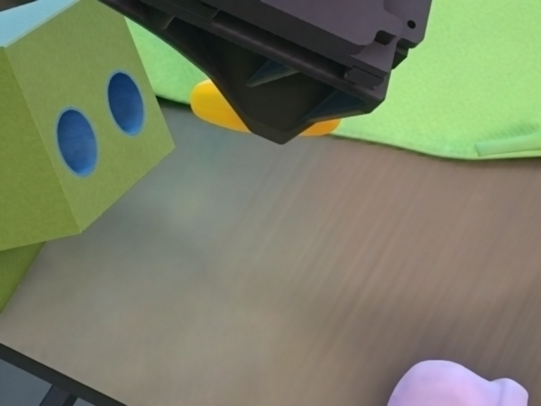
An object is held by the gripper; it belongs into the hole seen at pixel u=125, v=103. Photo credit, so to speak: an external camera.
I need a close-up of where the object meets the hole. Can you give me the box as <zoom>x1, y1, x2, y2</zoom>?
<zoom>40, 10, 240, 210</zoom>
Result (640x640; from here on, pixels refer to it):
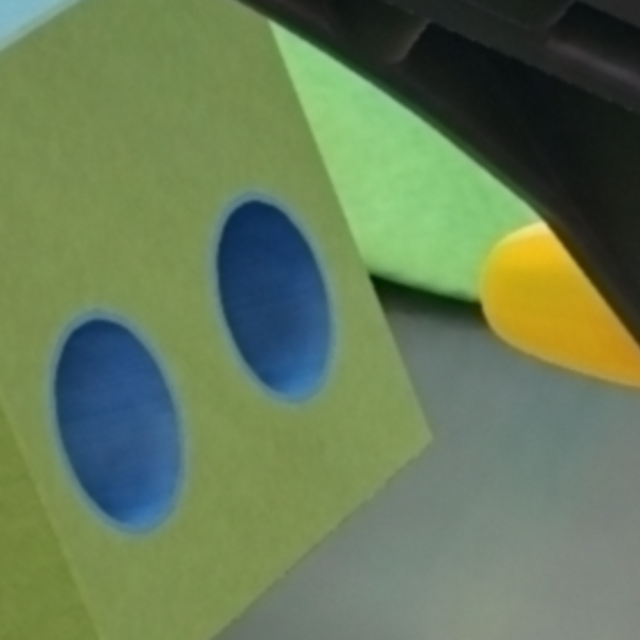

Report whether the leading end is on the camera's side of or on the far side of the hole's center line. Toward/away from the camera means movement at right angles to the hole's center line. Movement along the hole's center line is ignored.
Far side

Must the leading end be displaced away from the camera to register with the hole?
No
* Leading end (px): [487, 285]
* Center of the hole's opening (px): [274, 297]

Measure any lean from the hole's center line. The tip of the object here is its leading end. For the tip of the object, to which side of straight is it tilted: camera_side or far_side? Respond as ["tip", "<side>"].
["tip", "camera_side"]

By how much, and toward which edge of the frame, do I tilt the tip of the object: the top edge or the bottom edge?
16° toward the bottom edge

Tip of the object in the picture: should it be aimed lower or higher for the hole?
lower
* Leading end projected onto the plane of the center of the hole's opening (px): [343, 322]
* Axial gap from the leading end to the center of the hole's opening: 17.3 mm
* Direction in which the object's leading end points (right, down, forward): [-0.93, -0.08, 0.35]
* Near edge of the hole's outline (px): [222, 310]
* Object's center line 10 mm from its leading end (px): [579, 291]
